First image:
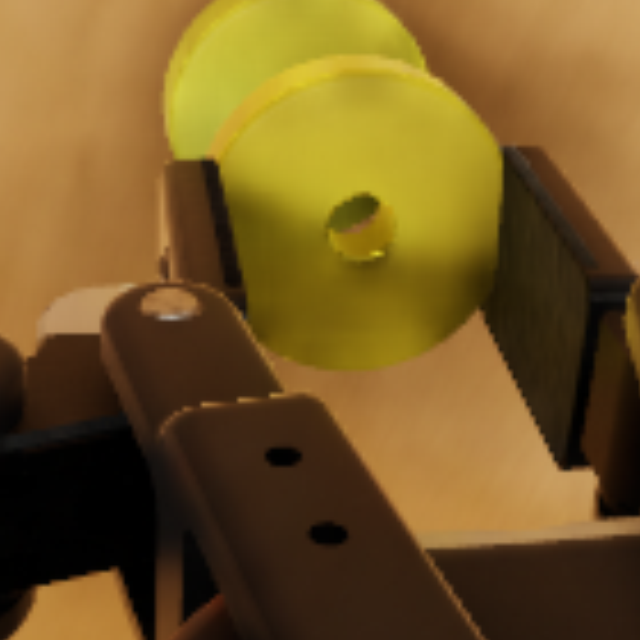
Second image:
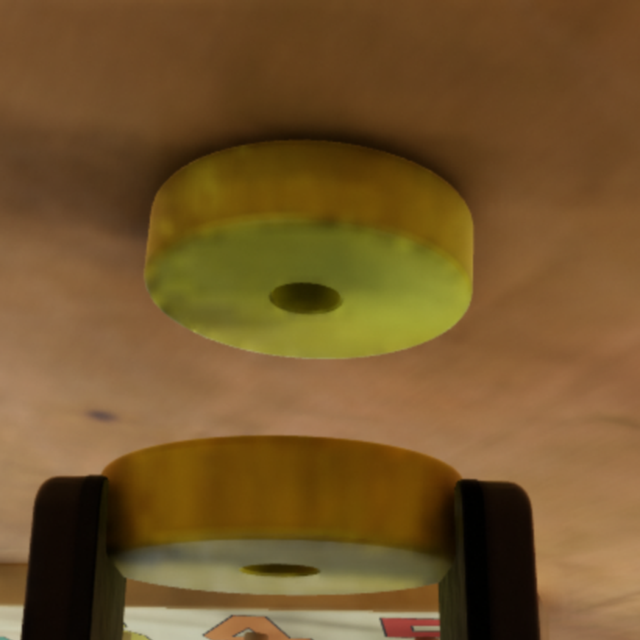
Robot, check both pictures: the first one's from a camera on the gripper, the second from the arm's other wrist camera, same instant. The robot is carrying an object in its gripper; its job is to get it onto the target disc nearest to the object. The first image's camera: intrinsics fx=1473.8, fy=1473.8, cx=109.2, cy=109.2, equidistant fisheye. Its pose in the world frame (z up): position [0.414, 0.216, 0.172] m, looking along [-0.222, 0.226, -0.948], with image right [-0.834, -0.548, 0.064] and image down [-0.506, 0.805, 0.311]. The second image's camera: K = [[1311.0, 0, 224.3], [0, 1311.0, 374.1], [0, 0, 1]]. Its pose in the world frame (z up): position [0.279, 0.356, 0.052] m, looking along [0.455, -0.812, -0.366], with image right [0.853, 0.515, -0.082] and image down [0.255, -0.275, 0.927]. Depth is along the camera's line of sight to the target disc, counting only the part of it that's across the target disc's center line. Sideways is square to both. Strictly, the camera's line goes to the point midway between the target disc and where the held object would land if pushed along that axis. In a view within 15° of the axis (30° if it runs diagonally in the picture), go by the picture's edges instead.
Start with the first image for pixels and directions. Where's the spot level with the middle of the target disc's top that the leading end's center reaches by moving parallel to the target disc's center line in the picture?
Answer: (312, 142)
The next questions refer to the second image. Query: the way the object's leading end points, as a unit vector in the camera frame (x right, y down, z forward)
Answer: [0.03, -0.95, 0.30]
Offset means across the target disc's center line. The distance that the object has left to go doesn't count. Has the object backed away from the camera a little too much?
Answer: No
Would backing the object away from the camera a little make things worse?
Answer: No
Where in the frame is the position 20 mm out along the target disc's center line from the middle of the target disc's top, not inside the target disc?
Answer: (294, 474)
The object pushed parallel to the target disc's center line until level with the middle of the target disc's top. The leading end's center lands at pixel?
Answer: (294, 284)
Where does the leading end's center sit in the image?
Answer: (281, 478)
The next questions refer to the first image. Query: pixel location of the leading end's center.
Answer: (347, 203)
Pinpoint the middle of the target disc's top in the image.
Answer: (304, 118)
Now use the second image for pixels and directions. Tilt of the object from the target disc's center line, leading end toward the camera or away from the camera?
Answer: toward
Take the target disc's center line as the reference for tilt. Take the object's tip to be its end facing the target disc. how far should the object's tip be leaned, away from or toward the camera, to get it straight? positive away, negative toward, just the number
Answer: +4°
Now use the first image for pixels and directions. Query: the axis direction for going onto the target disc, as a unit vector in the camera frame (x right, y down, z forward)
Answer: [-0.06, -0.31, 0.95]
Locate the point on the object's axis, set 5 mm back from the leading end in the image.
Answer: (354, 215)
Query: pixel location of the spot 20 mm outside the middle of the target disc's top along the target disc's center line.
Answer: (335, 171)
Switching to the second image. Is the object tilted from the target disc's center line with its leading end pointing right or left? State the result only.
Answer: left
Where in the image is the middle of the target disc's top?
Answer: (305, 299)
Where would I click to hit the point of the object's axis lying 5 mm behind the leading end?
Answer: (280, 527)
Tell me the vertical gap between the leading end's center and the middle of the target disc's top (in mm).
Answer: 22 mm
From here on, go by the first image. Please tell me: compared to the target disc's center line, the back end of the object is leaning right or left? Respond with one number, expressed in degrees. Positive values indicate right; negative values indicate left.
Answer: 0
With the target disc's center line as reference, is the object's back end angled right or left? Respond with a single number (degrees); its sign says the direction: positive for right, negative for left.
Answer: 0
